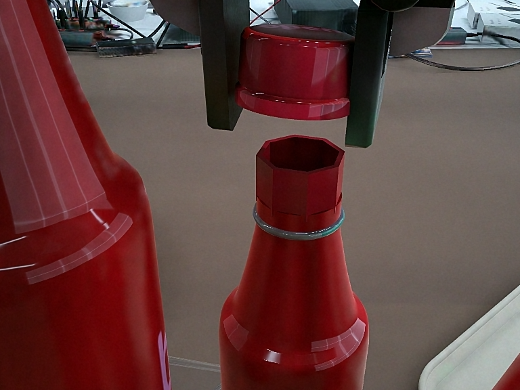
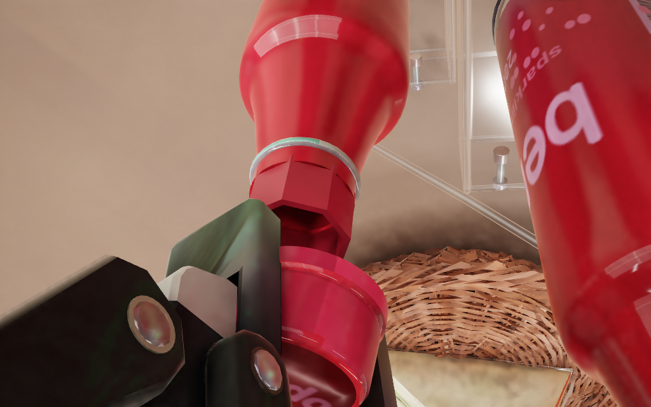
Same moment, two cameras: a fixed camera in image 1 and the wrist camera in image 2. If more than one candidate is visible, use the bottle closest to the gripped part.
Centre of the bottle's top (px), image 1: [300, 153]
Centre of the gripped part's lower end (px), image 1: [293, 103]
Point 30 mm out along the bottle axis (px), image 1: [305, 42]
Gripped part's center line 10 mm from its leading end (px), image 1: [297, 63]
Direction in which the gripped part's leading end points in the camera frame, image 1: [-0.08, 0.92, 0.39]
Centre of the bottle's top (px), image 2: [293, 241]
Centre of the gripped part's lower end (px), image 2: [311, 297]
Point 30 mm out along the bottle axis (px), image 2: [269, 365]
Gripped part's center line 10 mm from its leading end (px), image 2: [297, 343]
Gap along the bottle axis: 16.4 mm
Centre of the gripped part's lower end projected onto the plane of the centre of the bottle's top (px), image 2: [321, 235]
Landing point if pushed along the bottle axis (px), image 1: [291, 162]

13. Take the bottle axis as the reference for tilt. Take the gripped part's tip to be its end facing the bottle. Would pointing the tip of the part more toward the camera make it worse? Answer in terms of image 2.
Yes

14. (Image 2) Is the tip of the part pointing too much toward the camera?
Yes

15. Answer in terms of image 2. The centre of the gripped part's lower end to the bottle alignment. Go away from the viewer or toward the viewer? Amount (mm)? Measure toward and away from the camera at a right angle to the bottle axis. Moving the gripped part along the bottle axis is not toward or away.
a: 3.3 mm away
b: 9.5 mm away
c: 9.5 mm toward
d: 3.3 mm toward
a

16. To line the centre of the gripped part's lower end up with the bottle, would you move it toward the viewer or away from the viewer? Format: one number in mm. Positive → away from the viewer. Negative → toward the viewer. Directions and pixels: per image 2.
3.3

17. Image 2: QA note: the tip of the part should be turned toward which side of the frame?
Left

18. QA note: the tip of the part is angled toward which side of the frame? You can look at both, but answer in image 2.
Right

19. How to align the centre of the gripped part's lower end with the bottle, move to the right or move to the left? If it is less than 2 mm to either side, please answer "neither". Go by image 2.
Left

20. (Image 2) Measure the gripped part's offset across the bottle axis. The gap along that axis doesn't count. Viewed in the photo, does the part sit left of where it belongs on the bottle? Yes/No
No

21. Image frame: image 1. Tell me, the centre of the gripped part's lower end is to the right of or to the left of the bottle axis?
Left

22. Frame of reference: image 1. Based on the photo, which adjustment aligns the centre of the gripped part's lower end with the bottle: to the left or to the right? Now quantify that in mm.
2.4 mm right
